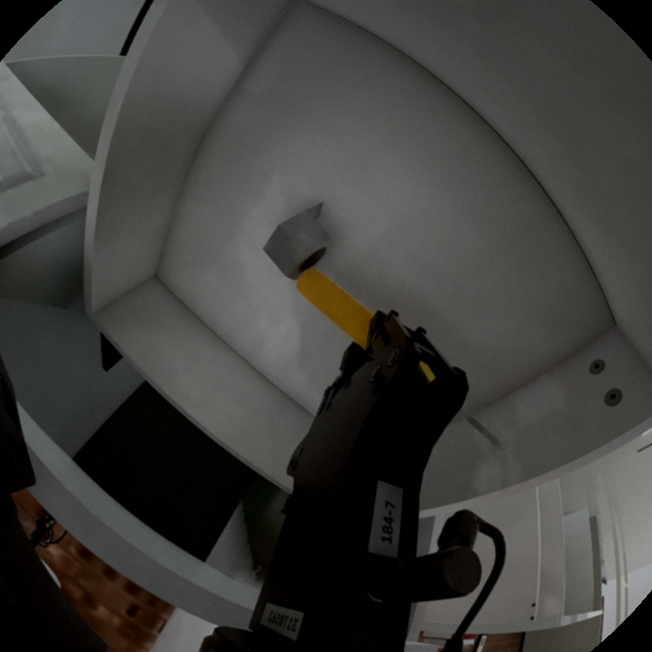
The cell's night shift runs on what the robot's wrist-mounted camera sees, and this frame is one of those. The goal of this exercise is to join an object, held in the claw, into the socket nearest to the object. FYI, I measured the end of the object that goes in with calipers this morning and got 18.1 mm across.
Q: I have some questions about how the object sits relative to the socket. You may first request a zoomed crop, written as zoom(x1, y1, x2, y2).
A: zoom(250, 230, 400, 380)
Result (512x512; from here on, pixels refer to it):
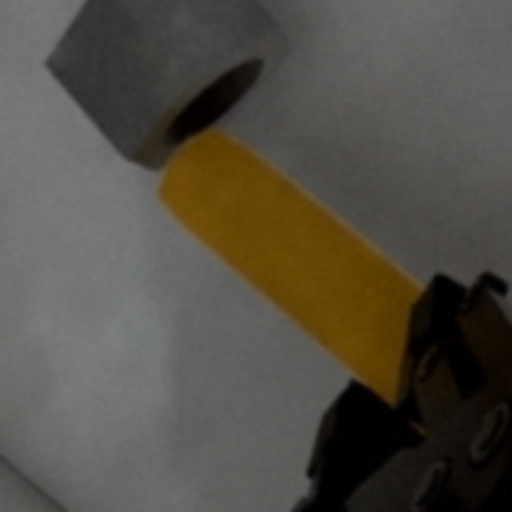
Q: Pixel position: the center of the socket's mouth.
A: [213, 103]
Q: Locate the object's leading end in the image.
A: [180, 158]
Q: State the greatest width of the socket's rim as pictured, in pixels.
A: 129 px
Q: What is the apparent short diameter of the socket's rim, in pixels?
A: 33 px
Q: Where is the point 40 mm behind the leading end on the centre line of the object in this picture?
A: [359, 305]
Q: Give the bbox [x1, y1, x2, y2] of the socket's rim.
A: [163, 58, 263, 146]
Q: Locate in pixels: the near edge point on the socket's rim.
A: [204, 88]
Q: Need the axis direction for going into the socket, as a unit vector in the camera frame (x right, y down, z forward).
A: [-0.64, -0.76, 0.05]
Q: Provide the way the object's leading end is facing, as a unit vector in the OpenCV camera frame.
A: [-0.76, -0.64, 0.11]
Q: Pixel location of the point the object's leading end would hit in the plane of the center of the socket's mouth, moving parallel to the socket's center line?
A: [168, 143]
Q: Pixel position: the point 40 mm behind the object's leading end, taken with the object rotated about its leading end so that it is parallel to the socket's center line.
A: [331, 334]
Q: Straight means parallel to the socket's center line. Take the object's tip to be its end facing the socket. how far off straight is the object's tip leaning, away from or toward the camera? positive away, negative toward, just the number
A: +3°
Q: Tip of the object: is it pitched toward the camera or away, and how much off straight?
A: Away, 3°
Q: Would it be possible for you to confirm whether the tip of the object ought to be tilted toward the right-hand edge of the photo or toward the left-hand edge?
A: It ought to be tilted toward the right-hand edge.
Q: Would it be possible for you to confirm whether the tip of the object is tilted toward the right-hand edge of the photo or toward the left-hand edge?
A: It is tilted toward the left-hand edge.
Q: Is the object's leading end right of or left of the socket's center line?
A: left
